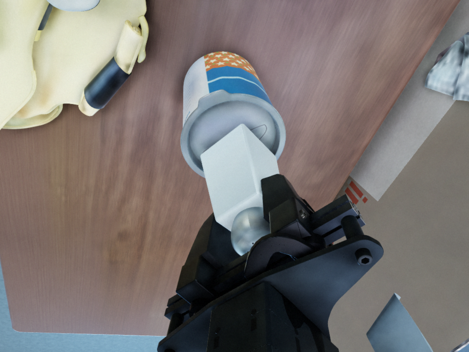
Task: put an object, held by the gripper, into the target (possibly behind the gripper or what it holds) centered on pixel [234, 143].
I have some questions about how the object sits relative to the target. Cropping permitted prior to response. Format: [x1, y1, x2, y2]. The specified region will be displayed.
[150, 60, 350, 260]
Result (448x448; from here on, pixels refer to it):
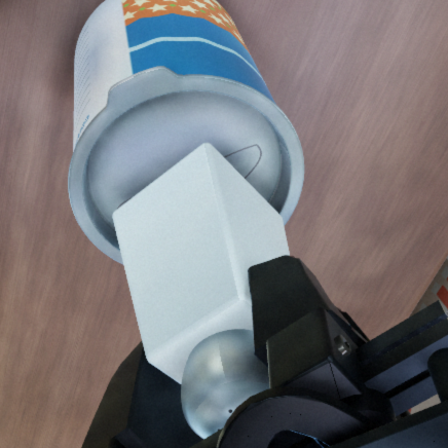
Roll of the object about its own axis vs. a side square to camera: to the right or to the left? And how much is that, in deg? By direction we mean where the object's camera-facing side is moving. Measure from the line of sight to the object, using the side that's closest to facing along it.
29° left
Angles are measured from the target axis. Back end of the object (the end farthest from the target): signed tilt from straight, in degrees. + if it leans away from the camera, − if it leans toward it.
2°
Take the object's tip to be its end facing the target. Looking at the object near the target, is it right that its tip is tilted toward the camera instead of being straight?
Yes
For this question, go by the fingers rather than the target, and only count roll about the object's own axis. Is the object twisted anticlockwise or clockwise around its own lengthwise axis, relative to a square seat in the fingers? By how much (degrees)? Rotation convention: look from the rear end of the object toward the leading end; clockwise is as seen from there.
0°
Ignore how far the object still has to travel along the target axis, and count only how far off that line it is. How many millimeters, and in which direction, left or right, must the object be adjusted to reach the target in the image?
1.2 mm, left
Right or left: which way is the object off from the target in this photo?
It's off to the right.
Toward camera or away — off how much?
8.3 mm away from the camera.
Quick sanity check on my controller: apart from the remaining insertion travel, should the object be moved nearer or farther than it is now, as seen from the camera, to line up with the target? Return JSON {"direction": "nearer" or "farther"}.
{"direction": "nearer"}
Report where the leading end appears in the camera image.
[198, 214]
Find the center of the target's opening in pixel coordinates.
[188, 187]
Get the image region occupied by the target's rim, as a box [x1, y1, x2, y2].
[83, 91, 290, 266]
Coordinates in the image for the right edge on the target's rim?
[290, 165]
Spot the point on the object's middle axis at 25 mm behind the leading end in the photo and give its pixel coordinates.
[211, 272]
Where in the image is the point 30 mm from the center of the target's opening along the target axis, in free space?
[202, 254]
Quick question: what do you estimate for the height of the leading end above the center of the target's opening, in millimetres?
2.3
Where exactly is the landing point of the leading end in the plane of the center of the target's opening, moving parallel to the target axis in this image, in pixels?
[197, 209]
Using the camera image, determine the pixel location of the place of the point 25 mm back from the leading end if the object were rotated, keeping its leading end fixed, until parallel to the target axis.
[210, 270]
